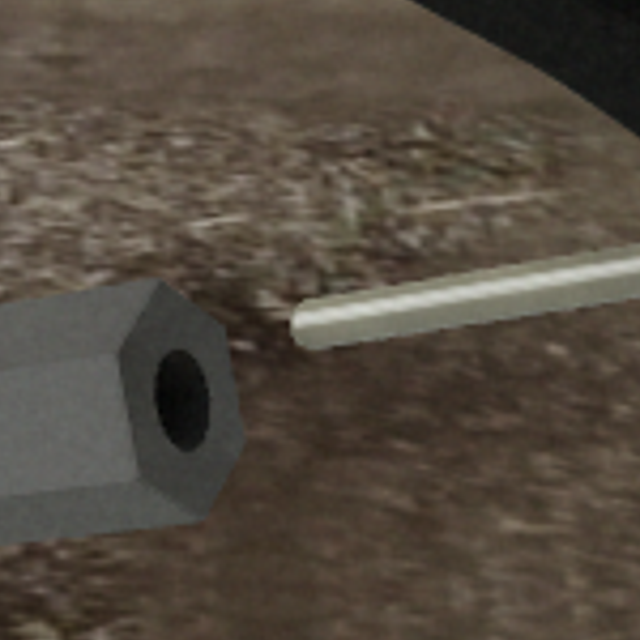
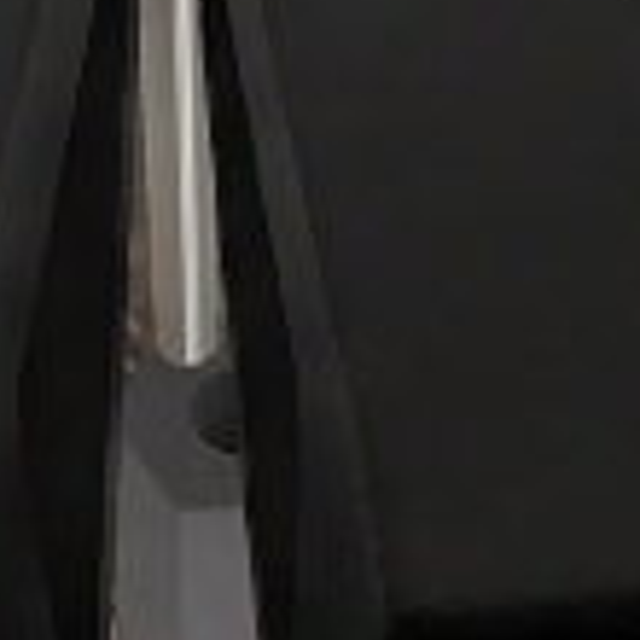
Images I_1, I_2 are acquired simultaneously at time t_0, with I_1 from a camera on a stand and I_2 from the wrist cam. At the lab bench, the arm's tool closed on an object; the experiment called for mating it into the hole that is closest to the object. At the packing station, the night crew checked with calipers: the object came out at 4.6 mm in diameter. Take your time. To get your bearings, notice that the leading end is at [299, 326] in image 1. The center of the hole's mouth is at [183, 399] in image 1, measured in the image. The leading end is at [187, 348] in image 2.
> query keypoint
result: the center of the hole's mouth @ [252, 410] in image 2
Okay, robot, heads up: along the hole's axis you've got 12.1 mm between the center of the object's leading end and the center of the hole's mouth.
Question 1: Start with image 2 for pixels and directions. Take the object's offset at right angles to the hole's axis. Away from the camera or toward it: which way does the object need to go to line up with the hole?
away

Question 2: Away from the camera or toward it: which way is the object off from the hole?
toward
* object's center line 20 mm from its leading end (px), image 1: [493, 294]
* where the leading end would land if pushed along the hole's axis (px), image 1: [189, 343]

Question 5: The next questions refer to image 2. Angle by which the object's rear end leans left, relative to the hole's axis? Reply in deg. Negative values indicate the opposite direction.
+1

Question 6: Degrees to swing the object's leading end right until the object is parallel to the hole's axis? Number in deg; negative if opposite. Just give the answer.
-1
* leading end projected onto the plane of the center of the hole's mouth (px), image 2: [189, 439]
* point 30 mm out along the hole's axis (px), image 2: [255, 162]
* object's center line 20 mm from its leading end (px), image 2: [180, 172]
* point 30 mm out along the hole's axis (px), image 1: [468, 359]

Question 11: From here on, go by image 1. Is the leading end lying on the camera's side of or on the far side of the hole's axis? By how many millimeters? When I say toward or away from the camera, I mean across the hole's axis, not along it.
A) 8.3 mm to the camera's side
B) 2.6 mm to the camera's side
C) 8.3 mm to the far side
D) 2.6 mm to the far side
D

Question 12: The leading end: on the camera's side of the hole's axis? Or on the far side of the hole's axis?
far side

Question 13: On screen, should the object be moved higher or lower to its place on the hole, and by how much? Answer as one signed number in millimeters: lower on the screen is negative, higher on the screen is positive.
-5.2 mm

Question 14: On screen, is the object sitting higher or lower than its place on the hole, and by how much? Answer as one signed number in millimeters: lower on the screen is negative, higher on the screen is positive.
+5.2 mm
